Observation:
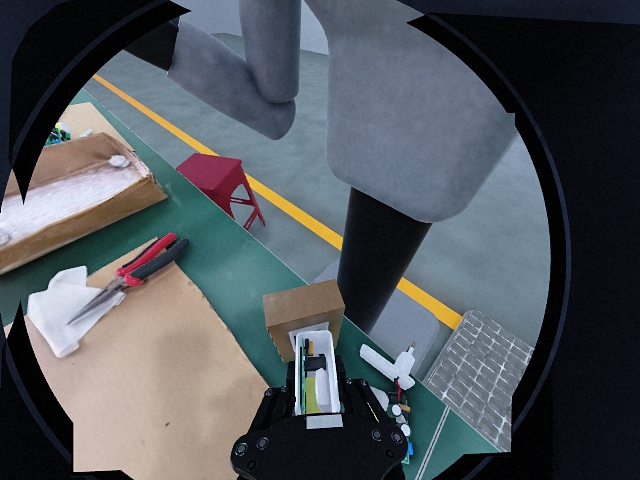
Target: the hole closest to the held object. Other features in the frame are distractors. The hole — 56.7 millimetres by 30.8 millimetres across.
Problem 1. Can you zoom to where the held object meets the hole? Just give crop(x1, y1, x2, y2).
crop(260, 280, 390, 410)
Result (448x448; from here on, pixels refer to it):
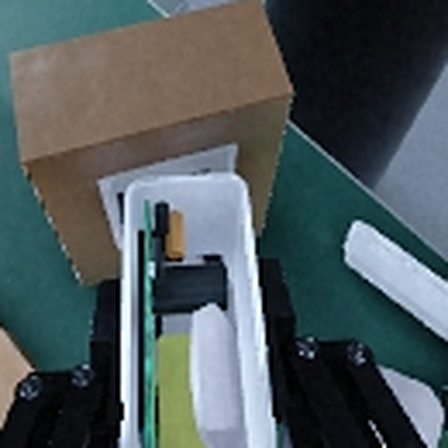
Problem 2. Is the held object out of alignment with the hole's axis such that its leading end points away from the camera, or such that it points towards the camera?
away
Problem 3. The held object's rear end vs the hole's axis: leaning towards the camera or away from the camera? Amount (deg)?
towards, 12°
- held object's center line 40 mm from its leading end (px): [194, 403]
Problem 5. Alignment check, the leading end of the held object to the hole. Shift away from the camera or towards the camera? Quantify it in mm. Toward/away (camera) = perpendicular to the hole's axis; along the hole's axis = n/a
Can't tell exactly from this view: somewhere between 8.0 mm towards and 5.0 mm away. A closer look or another angle would help.
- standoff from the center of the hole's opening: 7.8 mm
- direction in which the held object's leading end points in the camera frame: [-0.07, -0.62, 0.78]
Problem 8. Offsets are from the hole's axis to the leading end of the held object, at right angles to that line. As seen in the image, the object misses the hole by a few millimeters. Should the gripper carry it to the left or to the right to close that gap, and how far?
To the left, 2.1 mm
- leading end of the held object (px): [186, 229]
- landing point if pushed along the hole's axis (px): [179, 199]
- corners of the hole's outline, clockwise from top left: [107, 182], [228, 149], [223, 217], [124, 245]
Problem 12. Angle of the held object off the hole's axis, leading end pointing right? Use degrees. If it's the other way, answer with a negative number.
10
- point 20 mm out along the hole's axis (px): [189, 280]
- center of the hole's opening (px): [171, 201]
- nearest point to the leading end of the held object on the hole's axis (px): [178, 231]
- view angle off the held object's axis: 64°
